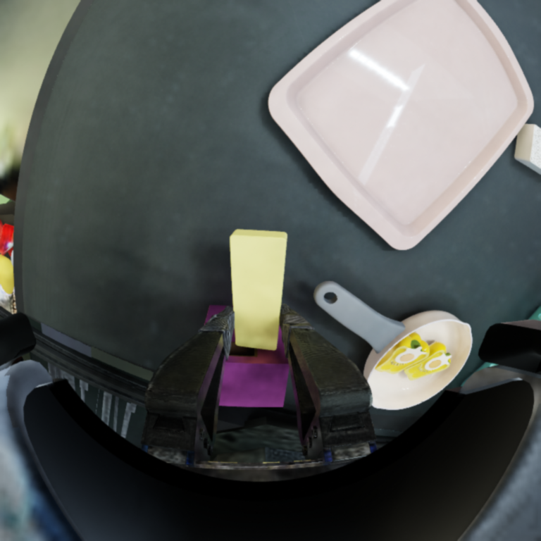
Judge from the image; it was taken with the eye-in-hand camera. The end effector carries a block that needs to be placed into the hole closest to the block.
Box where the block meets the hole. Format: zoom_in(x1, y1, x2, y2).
zoom_in(110, 150, 340, 380)
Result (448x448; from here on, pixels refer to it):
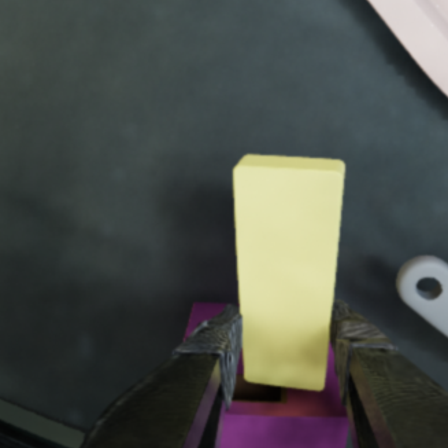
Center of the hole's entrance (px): (238, 387)
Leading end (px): (286, 376)
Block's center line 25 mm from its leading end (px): (286, 320)
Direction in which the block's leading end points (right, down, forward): [-0.04, 0.85, 0.53]
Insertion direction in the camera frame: [-0.06, 0.91, 0.41]
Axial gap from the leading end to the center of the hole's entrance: 1.7 mm
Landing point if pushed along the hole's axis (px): (285, 380)
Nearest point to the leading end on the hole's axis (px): (238, 383)
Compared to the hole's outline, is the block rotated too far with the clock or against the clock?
with
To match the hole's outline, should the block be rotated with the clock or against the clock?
against
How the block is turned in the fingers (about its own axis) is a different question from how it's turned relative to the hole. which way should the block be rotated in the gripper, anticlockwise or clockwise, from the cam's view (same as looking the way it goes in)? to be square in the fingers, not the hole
anticlockwise
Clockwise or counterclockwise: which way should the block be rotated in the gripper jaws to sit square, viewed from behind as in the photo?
Counterclockwise
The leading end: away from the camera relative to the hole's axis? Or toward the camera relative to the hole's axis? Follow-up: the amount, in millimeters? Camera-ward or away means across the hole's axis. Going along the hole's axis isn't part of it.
Away, 3.9 mm
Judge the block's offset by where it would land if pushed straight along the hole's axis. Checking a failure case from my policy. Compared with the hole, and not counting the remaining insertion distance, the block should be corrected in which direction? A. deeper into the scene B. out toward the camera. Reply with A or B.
B
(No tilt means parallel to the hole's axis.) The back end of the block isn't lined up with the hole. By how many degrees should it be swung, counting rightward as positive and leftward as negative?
+2°
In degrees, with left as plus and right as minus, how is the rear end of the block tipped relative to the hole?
+2°
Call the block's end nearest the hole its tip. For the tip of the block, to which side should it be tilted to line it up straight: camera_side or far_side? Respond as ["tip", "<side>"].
["tip", "camera_side"]
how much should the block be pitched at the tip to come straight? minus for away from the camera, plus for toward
+8°
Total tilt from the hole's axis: 8°
